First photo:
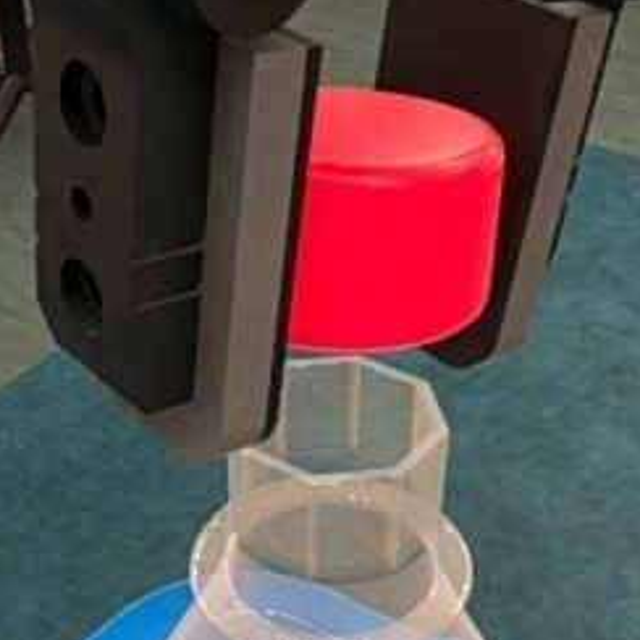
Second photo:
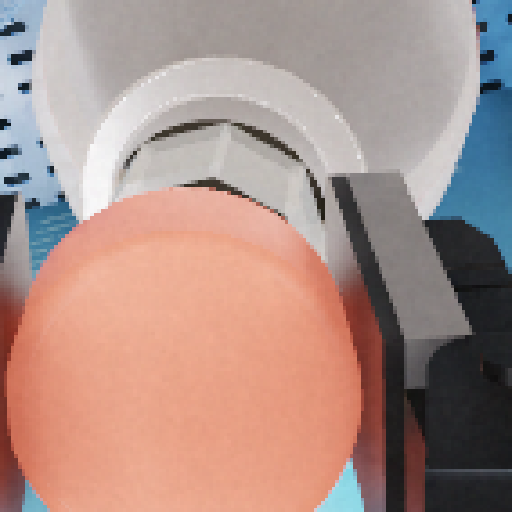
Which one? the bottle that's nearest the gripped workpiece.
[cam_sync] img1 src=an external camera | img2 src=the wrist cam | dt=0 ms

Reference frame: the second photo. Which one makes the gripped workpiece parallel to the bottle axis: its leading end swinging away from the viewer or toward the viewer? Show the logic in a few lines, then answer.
Leading end at [184, 338]
10 mm back along its center line: [183, 379]
If it were straight, that would be at [171, 389]
The difference has a component of 12.3 px toward the viewer
At about 10.44 px/mm, that's 12.3 / 10.44 = 1.2 mm
Its tail end leans asin(1.2 / 10) = 7° that way, so its leading end points away from the viewer
So: toward
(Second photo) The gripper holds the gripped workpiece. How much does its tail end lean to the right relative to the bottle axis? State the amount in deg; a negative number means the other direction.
5
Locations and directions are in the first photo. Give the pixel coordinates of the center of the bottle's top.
[336, 415]
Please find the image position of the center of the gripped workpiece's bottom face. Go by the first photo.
[336, 294]
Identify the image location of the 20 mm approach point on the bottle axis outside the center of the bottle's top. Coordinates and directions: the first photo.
[340, 243]
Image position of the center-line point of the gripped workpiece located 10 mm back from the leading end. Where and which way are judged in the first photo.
[342, 194]
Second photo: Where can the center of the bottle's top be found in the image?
[202, 276]
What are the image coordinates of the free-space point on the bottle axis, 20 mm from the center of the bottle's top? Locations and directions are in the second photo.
[178, 368]
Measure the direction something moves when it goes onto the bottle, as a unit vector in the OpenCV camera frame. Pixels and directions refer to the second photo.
[0.10, -0.33, 0.94]
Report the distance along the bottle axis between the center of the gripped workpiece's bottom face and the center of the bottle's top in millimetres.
14.4 mm
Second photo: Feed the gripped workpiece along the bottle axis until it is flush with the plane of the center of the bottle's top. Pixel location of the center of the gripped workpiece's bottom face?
[201, 274]
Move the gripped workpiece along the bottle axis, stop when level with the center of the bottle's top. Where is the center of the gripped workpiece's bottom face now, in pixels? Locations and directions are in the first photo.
[333, 414]
